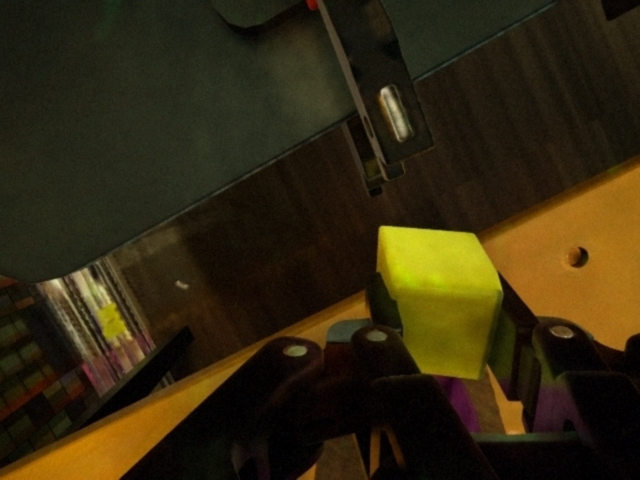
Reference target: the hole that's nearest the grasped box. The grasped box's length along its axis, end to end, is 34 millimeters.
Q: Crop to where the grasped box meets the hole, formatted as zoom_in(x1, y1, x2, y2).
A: zoom_in(310, 170, 600, 460)
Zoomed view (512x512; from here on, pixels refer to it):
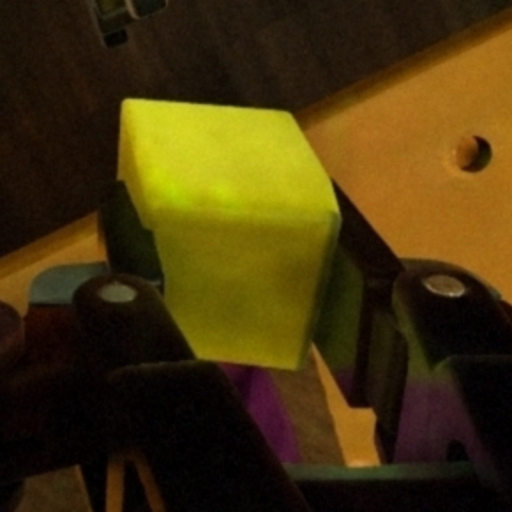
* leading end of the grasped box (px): [201, 303]
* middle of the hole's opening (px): [193, 402]
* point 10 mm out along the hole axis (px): [196, 362]
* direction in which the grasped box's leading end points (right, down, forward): [0.01, 0.82, 0.58]
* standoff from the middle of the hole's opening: 25 mm
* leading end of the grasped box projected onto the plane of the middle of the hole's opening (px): [193, 408]
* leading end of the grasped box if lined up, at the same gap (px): [202, 297]
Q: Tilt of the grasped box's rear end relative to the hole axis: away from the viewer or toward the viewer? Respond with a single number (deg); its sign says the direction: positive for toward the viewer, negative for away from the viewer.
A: 8
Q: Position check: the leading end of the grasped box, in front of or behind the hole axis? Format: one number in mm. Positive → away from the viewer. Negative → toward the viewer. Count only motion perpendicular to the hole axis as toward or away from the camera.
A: -2
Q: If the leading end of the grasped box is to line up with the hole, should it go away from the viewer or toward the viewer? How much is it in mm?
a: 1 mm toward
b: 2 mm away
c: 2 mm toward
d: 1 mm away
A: b
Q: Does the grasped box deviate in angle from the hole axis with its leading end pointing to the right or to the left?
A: left
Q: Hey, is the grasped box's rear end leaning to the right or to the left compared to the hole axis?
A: right
